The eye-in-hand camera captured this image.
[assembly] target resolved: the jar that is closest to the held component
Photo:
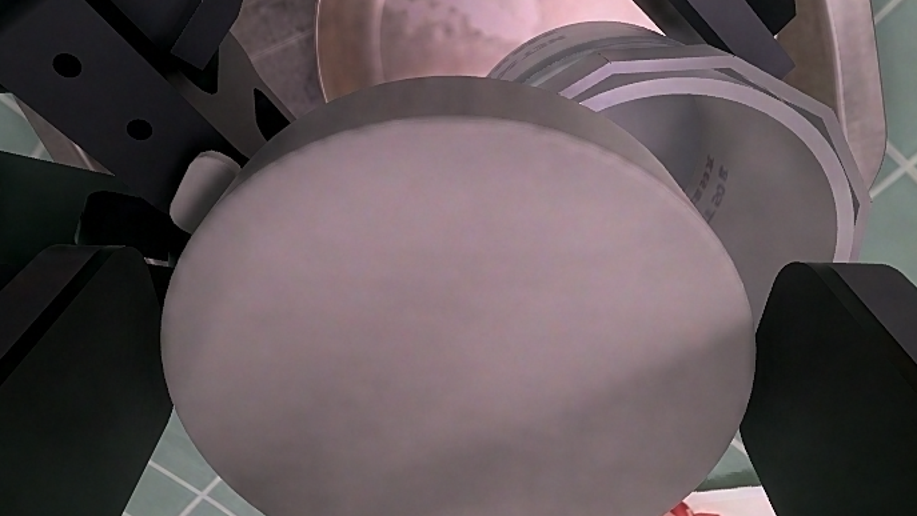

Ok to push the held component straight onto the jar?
Not yet. Swing the held component's back end 4° toward the viewer, pivoting on its leading end. Move the held component 25.5 mm to the right and 8.7 mm away from the viewer. Then push it straight on.
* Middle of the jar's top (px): (655, 263)
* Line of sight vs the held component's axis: 37°
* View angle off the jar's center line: 33°
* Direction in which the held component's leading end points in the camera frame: [0.07, -0.45, 0.89]
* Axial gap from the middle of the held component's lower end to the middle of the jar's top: 13.0 mm
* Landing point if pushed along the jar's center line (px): (436, 252)
